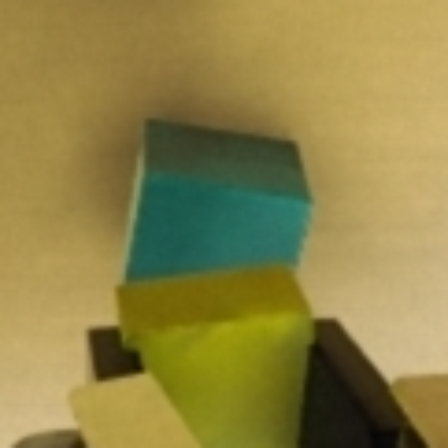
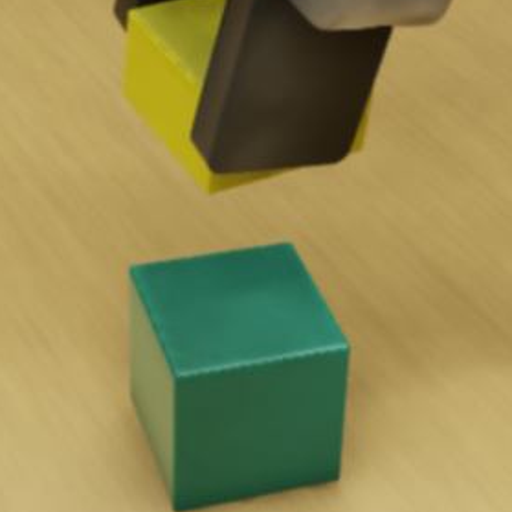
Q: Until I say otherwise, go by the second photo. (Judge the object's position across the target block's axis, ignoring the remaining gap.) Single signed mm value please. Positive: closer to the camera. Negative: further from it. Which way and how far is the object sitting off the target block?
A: -2

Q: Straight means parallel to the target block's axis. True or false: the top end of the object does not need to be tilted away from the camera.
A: False

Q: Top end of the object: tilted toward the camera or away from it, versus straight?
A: Toward

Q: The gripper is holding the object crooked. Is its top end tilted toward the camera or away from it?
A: toward

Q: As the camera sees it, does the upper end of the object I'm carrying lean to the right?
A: Yes

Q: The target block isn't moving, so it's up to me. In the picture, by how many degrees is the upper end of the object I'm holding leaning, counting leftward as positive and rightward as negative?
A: -4°

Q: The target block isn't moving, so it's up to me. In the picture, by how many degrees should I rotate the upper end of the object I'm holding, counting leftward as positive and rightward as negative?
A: 4°

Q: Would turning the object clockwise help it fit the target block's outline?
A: Yes.

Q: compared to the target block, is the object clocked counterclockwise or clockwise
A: counterclockwise
